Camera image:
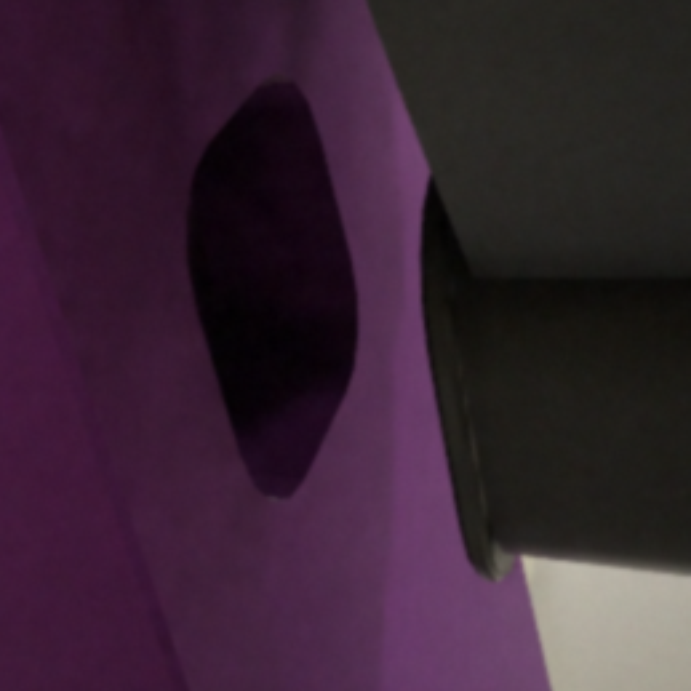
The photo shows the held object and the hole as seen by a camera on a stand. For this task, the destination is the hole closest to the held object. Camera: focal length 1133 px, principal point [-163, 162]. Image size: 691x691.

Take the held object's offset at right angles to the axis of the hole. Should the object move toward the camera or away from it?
away

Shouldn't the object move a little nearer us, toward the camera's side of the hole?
No

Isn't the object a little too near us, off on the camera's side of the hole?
Yes

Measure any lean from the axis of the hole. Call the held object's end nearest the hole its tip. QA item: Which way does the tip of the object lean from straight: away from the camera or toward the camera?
The tip leans 4° toward the camera.

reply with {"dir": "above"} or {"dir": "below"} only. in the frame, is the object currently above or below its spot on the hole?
{"dir": "below"}

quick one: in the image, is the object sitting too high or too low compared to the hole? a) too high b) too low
b
